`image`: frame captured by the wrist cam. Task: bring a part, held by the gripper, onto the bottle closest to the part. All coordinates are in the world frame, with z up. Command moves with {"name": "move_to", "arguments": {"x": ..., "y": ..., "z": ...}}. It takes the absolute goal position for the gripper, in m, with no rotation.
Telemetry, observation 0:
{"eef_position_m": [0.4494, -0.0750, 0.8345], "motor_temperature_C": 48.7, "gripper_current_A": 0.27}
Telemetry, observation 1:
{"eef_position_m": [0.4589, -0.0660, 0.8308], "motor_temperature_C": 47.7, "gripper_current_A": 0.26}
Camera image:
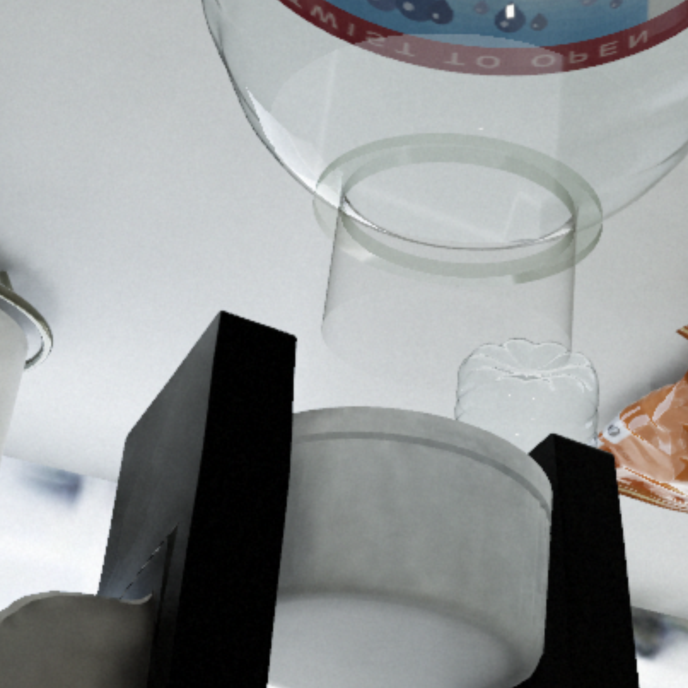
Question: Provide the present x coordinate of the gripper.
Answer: 0.4589

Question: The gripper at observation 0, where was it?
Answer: [0.4494, -0.0750, 0.8345]

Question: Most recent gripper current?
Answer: 0.26 A

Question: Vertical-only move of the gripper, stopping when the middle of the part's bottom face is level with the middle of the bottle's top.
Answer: {"name": "move_to", "arguments": {"x": 0.4589, "y": -0.0660, "z": 0.8000}}

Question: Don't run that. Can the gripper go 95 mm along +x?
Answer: {"name": "move_to", "arguments": {"x": 0.5539, "y": -0.0660, "z": 0.8308}}
